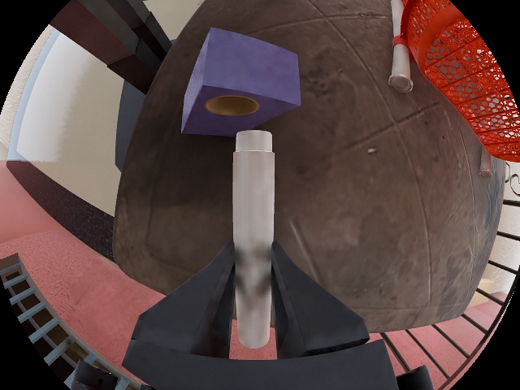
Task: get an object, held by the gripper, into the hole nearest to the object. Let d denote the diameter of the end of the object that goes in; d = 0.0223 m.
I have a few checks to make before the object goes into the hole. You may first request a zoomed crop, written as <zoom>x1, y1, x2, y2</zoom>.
<zoom>160, 40, 380, 260</zoom>
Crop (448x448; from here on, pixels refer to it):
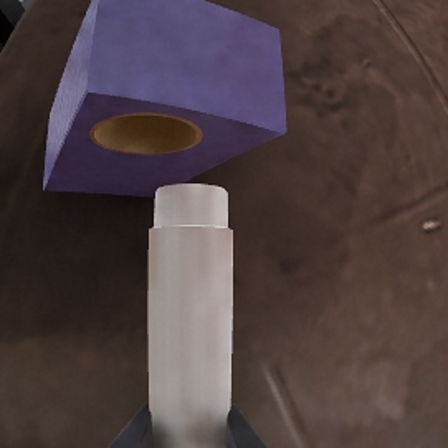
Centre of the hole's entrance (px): (146, 136)
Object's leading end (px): (191, 190)
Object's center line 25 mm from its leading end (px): (190, 284)
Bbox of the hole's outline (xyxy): [94, 115, 197, 153]
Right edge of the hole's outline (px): (197, 137)
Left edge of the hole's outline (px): (94, 137)
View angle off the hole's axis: 68 deg
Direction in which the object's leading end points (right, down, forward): [0.01, -0.99, -0.15]
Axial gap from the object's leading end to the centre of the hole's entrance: 16 mm
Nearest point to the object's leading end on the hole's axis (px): (144, 190)
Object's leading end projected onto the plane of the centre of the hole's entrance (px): (192, 136)
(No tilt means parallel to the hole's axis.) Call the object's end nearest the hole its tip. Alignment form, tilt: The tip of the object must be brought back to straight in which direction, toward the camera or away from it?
The tip must be brought back 4° away from the camera.
